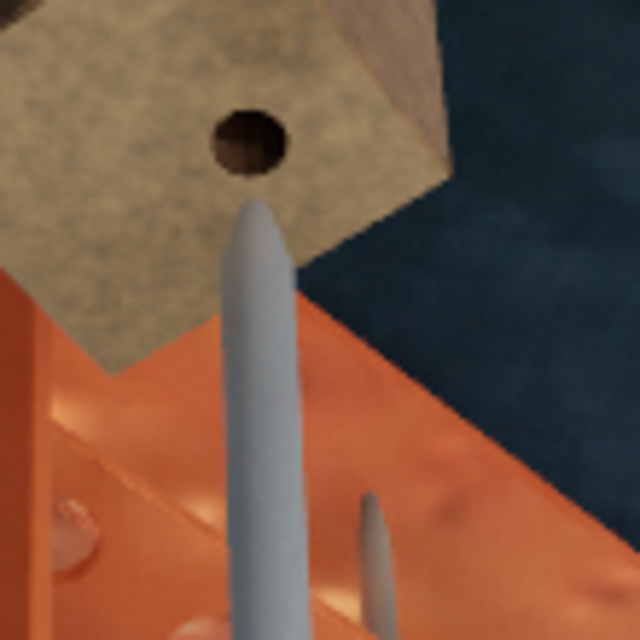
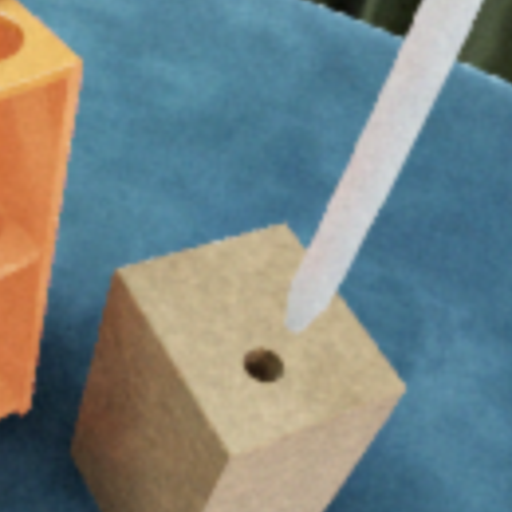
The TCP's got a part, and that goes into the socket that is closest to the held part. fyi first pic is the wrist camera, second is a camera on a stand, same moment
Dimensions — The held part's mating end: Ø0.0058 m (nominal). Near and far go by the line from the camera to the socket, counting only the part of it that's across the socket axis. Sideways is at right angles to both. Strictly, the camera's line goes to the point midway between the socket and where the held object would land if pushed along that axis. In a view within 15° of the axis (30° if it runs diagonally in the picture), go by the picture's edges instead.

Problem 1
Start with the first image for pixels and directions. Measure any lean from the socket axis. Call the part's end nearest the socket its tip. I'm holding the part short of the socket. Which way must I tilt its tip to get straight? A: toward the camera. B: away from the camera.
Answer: A
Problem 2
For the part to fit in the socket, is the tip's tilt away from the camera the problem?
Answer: Yes
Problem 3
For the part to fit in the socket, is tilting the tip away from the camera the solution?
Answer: No
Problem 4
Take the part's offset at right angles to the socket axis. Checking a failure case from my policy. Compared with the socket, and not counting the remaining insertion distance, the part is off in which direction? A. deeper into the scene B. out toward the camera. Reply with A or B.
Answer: B
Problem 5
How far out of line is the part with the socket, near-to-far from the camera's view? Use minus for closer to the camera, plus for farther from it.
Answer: -2 mm
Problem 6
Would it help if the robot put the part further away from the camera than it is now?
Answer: Yes
